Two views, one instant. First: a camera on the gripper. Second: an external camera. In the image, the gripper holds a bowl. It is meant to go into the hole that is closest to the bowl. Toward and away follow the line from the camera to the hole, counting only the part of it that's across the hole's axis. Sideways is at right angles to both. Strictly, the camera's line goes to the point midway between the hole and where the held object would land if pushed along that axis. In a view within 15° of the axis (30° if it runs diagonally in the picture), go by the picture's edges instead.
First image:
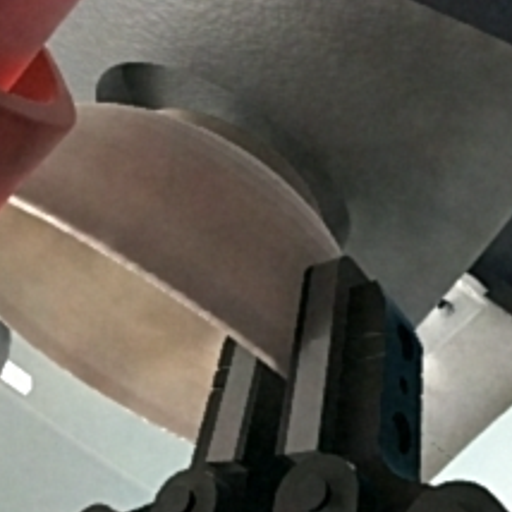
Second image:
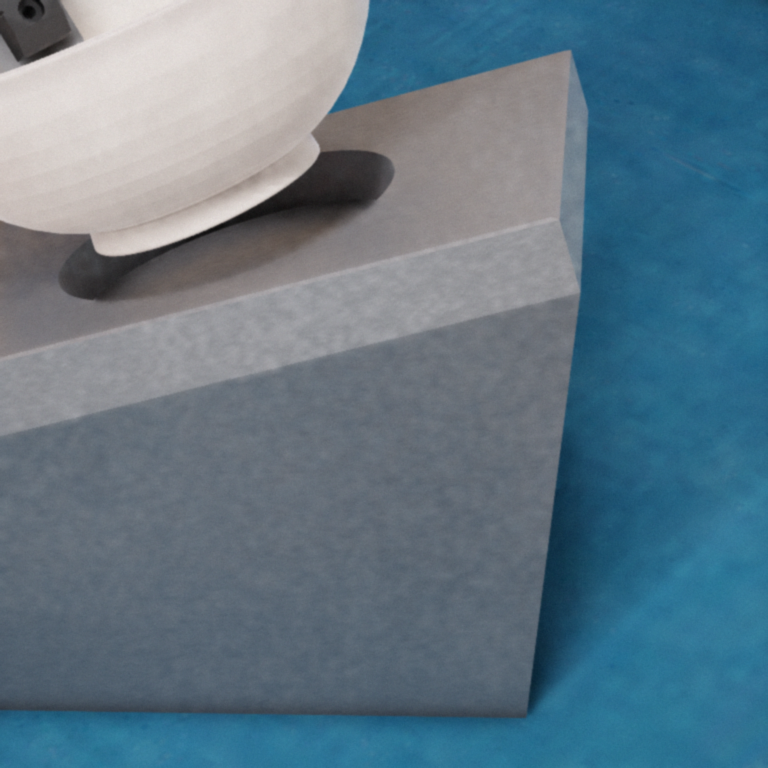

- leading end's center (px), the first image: (225, 189)
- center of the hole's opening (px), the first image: (218, 173)
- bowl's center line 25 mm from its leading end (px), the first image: (177, 265)
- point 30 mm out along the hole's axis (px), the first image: (158, 264)
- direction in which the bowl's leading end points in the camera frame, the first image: [0.42, -0.69, 0.59]
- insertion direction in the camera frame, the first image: [0.45, -0.74, 0.50]
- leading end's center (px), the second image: (208, 198)
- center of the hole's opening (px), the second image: (227, 222)
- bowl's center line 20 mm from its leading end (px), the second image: (172, 119)
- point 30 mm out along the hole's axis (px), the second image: (185, 99)
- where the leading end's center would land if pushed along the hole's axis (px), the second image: (214, 218)
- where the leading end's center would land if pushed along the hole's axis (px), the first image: (235, 175)
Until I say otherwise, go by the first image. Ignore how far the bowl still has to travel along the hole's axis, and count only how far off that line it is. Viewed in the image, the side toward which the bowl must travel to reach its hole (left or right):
Left
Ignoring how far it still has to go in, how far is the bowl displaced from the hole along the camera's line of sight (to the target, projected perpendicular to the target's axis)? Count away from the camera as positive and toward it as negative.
-5.1 mm
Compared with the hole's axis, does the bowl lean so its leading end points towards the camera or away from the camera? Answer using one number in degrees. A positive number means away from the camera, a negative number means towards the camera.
6
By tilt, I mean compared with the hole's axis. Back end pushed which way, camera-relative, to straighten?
Away from the camera.
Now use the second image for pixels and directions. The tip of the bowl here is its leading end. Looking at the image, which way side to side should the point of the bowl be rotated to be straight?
Left
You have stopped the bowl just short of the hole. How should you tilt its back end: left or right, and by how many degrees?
Right, 5°
